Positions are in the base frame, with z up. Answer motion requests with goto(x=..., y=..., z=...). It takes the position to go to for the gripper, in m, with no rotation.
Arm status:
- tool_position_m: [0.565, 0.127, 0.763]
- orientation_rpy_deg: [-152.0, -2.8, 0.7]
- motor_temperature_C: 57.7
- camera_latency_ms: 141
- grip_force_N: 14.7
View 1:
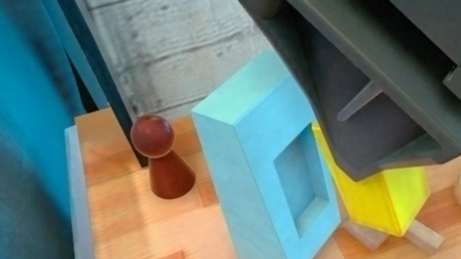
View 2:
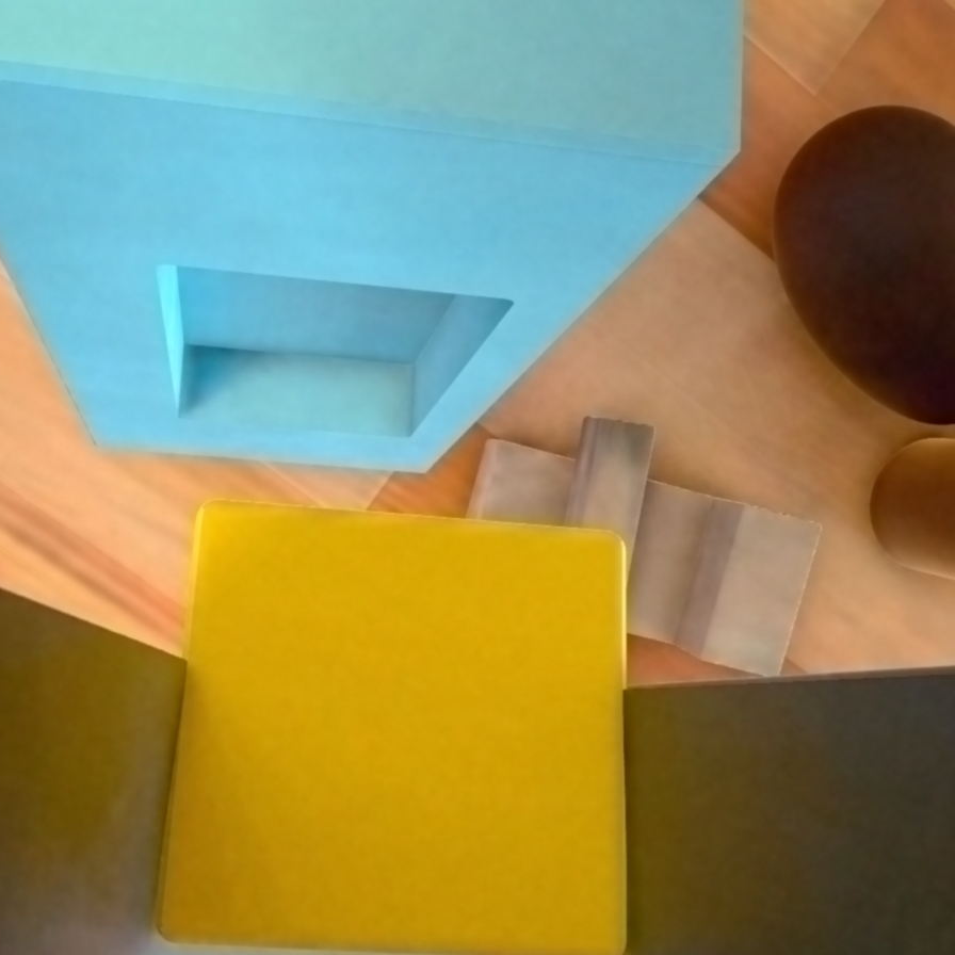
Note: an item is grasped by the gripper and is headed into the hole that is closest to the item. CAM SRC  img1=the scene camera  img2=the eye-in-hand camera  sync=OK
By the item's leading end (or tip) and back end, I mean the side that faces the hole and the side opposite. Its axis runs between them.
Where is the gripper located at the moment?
[0.565, 0.127, 0.763]
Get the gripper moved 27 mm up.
goto(x=0.565, y=0.127, z=0.790)
